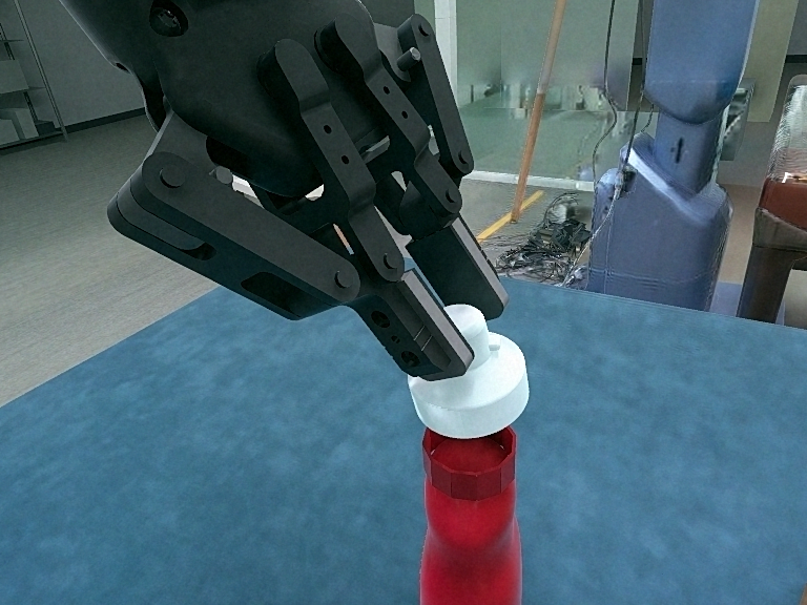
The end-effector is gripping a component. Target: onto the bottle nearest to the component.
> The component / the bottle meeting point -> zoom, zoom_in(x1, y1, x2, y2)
zoom_in(380, 290, 620, 530)
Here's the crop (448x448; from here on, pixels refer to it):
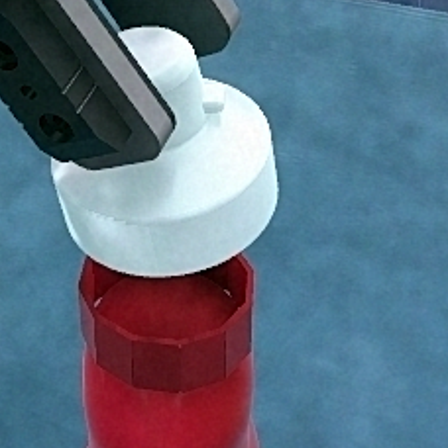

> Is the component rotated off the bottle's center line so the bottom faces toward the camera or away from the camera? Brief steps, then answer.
If it were straight, the component would be seen about 51° from end-on
It's seen about 47° from end-on
Its back end leans 51 - 47 = 4° toward the camera, so its bottom points away from the camera
Final answer: away

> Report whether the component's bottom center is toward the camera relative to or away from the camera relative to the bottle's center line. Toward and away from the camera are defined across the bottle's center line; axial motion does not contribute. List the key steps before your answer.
Bottom at [169, 197], bottle at [165, 277]
Gap along the axis ≈ 19.8 mm
Pushed straight on, it lands at [172, 272]
Its miss has a component of 4.9 px away from the camera
Scale that way ≈ 3.4 px/mm
Offset = 4.9 / 3.4 = 1.4 mm
Final answer: away

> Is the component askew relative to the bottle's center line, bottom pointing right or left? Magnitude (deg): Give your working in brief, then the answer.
Bottom at [169, 197]
30 mm back along its center line: [143, 77]
If it were straight, that would be at [166, 68]
The difference has a component of 22.8 px left
At about 5.51 px/mm, that's 22.8 / 5.51 = 4.1 mm
Its back end leans asin(4.1 / 30) = 8° that way, so its bottom points right
Final answer: right, 8°

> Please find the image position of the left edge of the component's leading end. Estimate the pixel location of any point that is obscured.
[66, 209]

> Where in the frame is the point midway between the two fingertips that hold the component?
[145, 68]

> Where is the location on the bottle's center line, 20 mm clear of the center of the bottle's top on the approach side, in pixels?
[163, 201]

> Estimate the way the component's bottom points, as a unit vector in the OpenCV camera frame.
[0.23, 0.82, 0.53]

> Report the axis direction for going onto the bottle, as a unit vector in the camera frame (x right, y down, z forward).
[0.08, 0.87, 0.49]

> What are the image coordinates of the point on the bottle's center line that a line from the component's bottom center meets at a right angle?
[163, 202]
